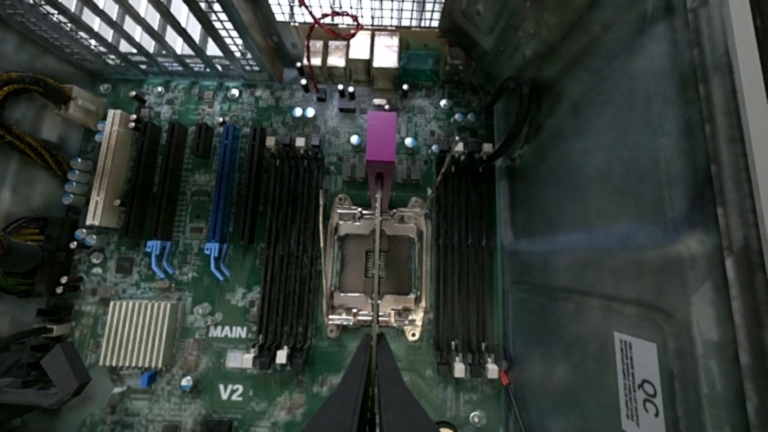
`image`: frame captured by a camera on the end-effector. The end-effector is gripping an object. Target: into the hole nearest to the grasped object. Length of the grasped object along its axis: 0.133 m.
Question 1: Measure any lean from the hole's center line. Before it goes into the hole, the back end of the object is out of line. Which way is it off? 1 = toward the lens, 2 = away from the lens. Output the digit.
1
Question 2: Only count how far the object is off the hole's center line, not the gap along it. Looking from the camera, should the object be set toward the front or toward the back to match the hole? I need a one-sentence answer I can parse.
It should be set toward the back.
